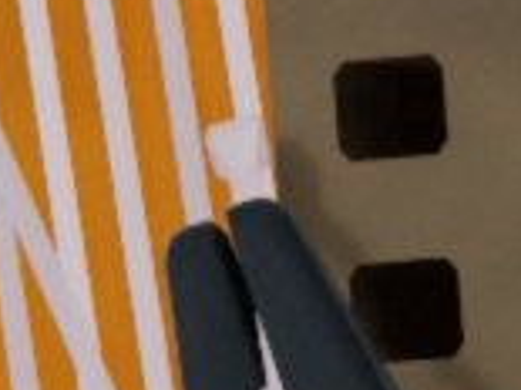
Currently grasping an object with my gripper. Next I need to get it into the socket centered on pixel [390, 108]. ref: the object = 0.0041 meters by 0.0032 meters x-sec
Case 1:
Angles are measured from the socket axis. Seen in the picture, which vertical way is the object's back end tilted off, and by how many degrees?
Down, 13.6°

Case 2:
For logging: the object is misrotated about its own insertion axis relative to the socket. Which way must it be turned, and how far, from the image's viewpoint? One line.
clockwise 9.9 degrees

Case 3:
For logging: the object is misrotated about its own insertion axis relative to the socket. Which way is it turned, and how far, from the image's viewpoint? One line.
counterclockwise 9.9 degrees

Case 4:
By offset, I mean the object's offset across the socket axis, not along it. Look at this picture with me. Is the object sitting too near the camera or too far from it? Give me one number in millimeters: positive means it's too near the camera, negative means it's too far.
-9.6 mm

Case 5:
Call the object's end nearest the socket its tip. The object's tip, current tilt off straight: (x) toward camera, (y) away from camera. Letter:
y

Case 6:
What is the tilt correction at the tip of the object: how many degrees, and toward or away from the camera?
20.3° toward the camera

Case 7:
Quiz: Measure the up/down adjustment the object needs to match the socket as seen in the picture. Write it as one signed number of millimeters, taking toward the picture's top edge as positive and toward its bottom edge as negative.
+2.6 mm

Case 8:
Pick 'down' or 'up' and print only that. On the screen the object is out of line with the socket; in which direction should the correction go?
up
